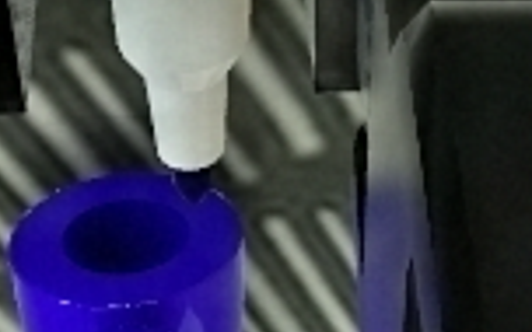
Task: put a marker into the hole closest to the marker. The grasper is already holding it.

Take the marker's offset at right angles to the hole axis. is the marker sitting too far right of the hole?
yes
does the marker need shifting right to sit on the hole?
no
